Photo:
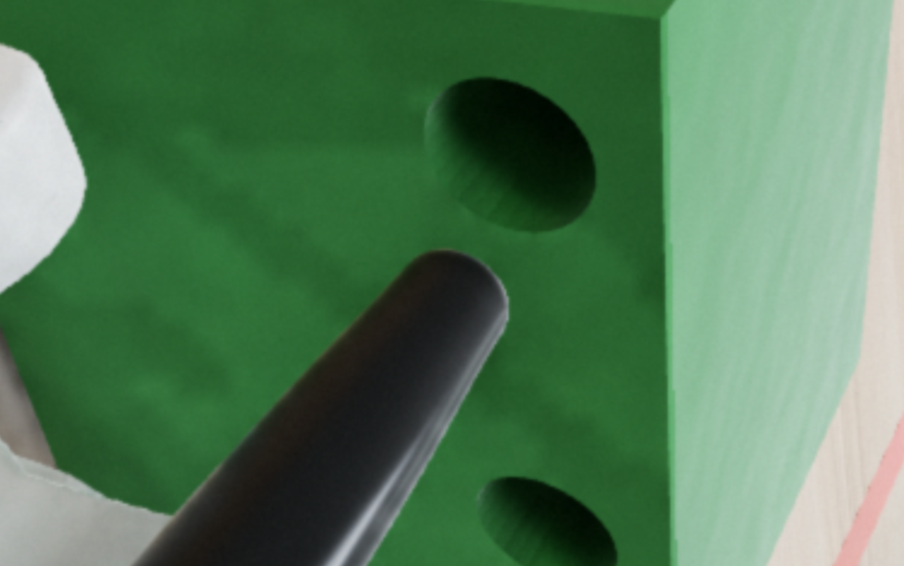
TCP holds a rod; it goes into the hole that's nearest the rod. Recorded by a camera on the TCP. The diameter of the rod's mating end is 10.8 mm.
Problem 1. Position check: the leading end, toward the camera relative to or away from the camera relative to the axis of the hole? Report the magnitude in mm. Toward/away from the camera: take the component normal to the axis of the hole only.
toward, 4.0 mm
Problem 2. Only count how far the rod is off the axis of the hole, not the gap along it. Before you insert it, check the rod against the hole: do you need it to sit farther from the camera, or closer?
Farther
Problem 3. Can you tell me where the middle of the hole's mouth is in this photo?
(507, 157)
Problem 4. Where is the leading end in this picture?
(468, 278)
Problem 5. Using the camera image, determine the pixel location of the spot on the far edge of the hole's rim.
(468, 209)
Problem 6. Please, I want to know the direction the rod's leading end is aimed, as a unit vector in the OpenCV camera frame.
[0.56, -0.60, 0.56]
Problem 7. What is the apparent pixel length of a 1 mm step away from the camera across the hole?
10.2
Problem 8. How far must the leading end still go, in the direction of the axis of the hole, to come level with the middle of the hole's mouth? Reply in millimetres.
15.0 mm
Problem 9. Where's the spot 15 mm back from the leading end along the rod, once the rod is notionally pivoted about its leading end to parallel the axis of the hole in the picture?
(351, 438)
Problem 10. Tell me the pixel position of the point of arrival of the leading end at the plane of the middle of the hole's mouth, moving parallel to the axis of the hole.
(565, 147)
